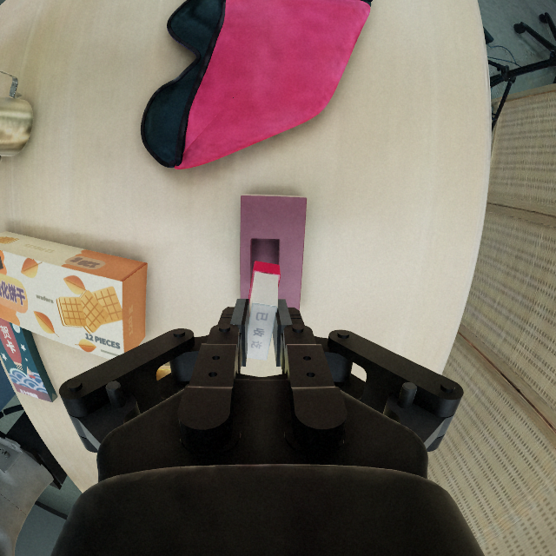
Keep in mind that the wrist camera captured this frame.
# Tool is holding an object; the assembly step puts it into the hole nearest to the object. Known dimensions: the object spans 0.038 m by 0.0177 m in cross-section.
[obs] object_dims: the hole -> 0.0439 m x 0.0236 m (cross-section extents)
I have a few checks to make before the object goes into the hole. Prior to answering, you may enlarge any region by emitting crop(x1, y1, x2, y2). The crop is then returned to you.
crop(200, 210, 370, 380)
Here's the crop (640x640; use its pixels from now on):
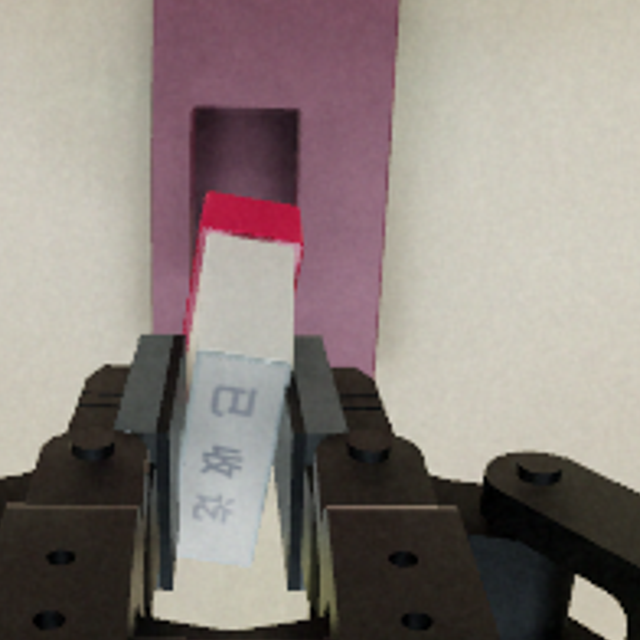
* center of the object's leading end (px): (236, 293)
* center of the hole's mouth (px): (243, 206)
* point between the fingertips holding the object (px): (230, 414)
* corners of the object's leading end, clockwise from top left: (206, 190), (301, 206), (265, 389), (176, 374)
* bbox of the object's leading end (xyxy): [176, 190, 301, 389]
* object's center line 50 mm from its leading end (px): (228, 414)
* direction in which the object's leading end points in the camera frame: [-0.03, -0.32, 0.95]
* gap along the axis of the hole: 33 mm
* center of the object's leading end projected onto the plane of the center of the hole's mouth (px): (239, 238)
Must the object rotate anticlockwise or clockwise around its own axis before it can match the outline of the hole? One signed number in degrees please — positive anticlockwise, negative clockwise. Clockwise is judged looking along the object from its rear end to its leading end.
8.4
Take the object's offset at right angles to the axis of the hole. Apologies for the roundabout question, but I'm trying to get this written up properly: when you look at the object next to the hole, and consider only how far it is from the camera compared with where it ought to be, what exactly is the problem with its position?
It's too far from the camera
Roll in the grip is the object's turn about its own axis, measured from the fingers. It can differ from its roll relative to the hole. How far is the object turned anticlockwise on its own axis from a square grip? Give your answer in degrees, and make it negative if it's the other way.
-8.8
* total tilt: 0.6°
